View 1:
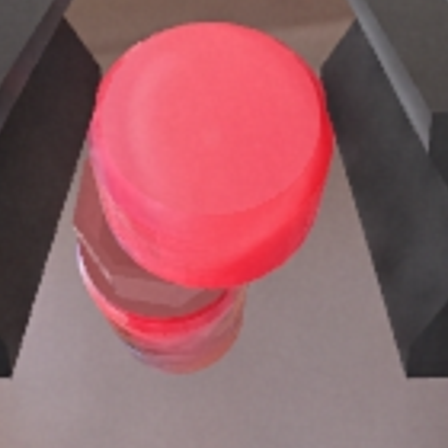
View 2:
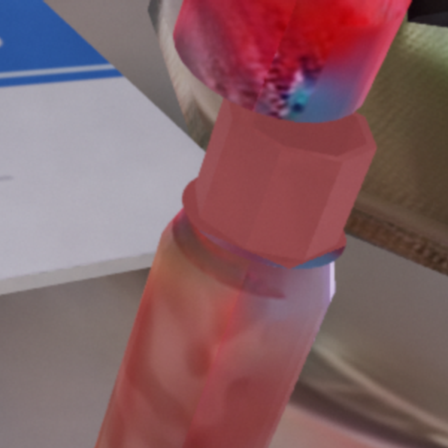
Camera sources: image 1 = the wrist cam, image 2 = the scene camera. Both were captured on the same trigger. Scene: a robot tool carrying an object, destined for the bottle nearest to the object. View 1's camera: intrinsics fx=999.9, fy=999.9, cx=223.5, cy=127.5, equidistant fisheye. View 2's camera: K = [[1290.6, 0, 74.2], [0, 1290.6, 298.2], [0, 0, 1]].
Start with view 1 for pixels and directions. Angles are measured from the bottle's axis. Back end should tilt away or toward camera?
toward
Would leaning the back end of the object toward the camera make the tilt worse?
No
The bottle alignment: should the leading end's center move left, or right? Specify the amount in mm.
left, 8 mm
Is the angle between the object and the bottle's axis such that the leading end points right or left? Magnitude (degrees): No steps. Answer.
left, 1°
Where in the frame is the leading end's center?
(210, 184)
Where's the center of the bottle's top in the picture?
(155, 202)
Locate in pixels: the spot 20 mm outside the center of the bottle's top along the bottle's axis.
(146, 156)
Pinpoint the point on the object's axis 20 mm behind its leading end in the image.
(211, 111)
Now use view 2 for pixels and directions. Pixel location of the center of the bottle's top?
(300, 118)
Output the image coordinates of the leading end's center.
(269, 61)
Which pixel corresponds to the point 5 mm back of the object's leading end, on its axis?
(281, 31)
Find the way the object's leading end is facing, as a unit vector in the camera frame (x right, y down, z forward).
[-0.23, 0.70, 0.68]
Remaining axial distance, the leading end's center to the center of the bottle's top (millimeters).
8 mm
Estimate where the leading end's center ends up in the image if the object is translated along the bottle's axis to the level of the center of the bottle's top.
(252, 112)
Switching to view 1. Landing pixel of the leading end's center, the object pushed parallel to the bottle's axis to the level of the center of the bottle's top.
(211, 202)
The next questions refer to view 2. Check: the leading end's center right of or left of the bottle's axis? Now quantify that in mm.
left, 7 mm
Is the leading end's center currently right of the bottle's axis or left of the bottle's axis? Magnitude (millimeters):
left, 7 mm
